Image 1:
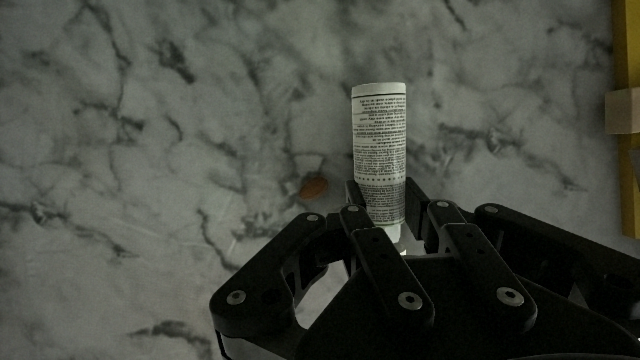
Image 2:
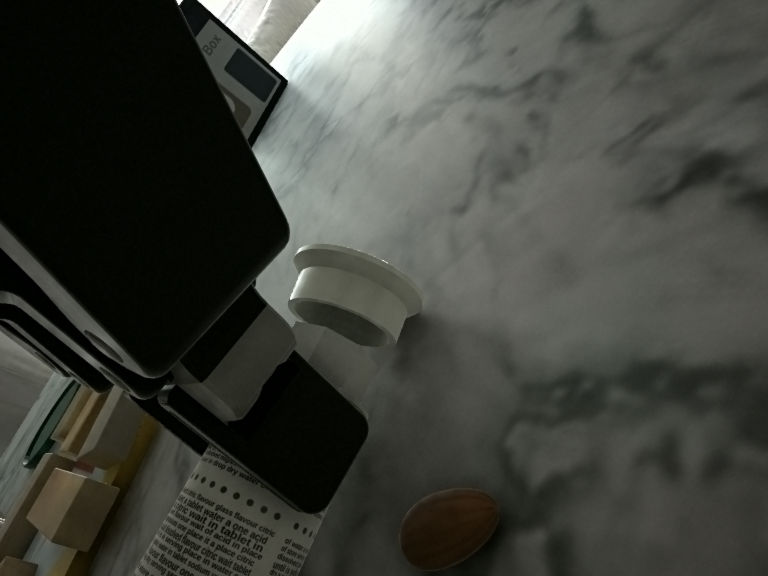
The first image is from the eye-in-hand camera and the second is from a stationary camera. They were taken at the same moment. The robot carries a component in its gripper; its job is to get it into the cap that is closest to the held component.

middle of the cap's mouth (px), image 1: (381, 246)
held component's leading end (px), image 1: (380, 236)
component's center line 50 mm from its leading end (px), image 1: (379, 155)
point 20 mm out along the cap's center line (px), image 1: (380, 214)
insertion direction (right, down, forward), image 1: [0.03, 1.00, 0.09]
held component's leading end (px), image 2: (332, 348)
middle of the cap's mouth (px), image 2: (341, 325)
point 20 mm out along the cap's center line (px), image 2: (311, 401)
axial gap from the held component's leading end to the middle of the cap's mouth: 6.3 mm
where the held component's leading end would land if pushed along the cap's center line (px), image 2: (342, 325)
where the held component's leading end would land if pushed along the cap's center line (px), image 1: (380, 246)

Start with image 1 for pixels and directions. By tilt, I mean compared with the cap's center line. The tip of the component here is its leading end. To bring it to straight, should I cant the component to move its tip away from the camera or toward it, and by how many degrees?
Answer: Tip toward the camera, 7°

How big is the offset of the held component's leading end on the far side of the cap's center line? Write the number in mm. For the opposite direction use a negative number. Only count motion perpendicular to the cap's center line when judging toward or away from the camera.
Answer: -0.2

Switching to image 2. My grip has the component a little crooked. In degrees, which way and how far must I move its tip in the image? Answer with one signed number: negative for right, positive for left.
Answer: 6°

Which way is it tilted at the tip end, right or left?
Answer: right
